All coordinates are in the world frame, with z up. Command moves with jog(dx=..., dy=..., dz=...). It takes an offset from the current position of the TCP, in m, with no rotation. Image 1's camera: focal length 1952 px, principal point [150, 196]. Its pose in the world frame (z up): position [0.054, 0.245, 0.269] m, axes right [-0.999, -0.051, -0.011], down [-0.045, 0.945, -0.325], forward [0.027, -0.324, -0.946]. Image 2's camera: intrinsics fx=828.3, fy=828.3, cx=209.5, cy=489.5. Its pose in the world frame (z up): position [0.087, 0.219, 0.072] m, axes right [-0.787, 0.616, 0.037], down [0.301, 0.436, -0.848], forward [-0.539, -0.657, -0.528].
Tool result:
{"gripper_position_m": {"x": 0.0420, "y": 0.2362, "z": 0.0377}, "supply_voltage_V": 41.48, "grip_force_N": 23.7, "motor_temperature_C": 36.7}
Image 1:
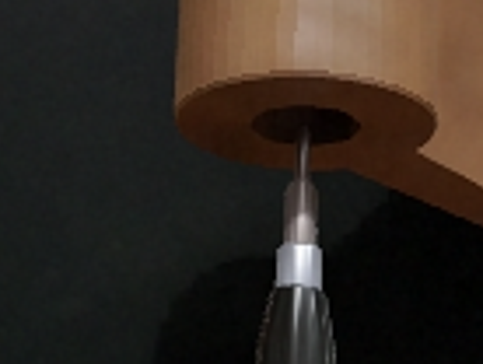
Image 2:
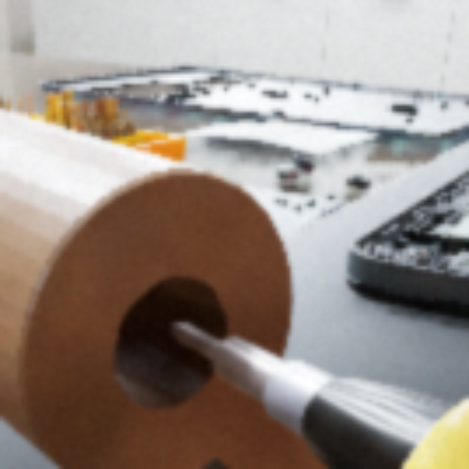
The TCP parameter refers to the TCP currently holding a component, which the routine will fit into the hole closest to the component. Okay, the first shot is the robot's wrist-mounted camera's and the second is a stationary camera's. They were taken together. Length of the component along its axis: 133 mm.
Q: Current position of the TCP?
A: {"x": 0.0420, "y": 0.2362, "z": 0.0377}
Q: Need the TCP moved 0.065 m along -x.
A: jog(dx=-0.0650, dy=0.0000, dz=0.0000)
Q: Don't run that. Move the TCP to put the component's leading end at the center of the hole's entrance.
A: jog(dx=-0.0003, dy=-0.0002, dz=-0.0022)
